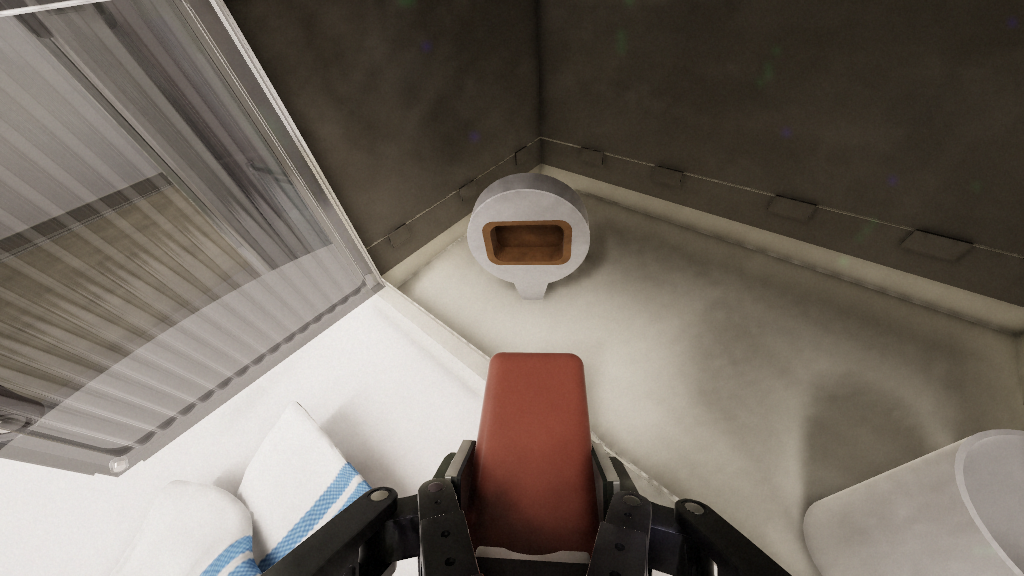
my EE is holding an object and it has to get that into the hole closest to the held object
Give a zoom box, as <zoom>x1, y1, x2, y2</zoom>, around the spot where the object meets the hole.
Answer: <zoom>280, 120, 730, 570</zoom>
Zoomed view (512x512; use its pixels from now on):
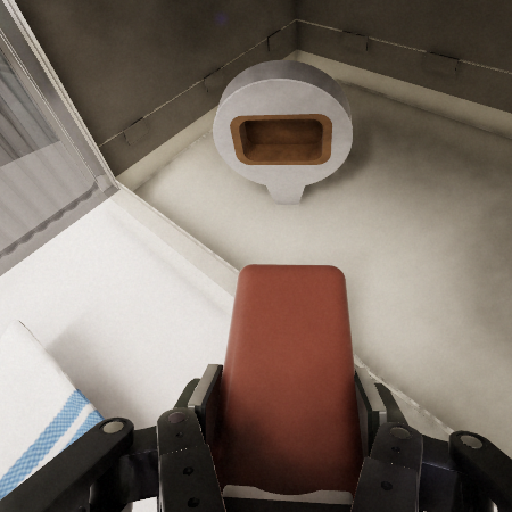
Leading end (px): (291, 277)
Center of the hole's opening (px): (281, 141)
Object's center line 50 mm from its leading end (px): (289, 375)
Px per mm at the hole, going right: 1.4
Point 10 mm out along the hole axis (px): (280, 151)
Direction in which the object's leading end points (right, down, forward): [0.08, -0.68, 0.73]
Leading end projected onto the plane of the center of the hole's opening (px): (298, 153)
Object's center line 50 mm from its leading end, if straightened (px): (285, 378)

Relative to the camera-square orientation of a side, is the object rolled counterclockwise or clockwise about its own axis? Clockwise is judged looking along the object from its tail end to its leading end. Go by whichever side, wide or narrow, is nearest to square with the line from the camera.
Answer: Counterclockwise

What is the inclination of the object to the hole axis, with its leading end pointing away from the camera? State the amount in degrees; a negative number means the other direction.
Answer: 6

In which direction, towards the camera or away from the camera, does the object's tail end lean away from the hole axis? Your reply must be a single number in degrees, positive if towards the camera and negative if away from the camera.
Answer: 6

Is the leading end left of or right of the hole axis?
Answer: Right

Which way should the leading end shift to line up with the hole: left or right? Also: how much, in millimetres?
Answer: Left, 13.1 mm

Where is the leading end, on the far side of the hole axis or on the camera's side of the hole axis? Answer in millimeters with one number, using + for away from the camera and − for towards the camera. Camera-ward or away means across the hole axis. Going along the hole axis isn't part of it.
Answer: 9.9

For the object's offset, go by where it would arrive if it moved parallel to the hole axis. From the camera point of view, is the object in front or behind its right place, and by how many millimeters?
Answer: Behind, 9.9 mm
